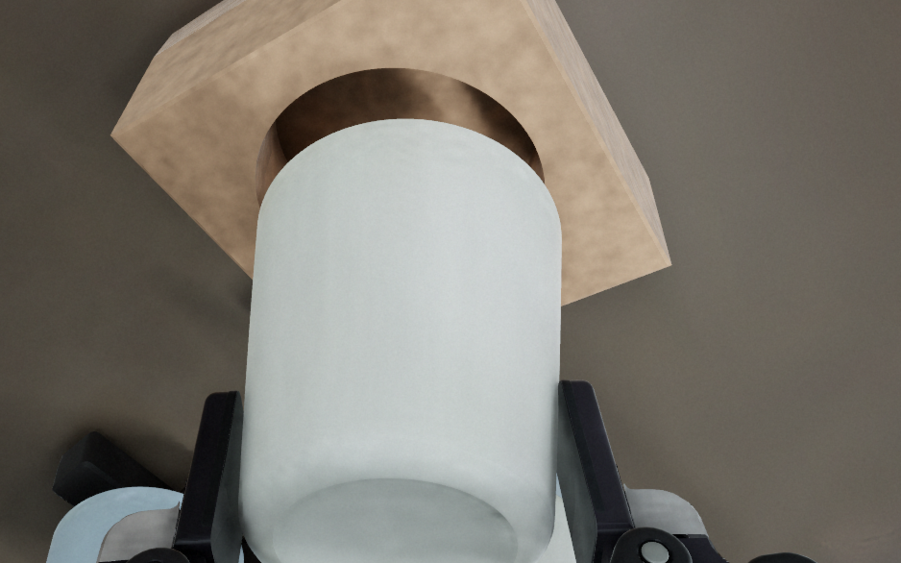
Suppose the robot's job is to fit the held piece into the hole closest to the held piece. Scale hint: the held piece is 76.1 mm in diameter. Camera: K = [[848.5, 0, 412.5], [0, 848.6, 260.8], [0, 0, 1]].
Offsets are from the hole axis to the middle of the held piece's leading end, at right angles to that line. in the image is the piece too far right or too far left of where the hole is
too far right
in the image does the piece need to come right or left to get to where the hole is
left
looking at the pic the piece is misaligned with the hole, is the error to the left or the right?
to the right
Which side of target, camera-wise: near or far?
Near.
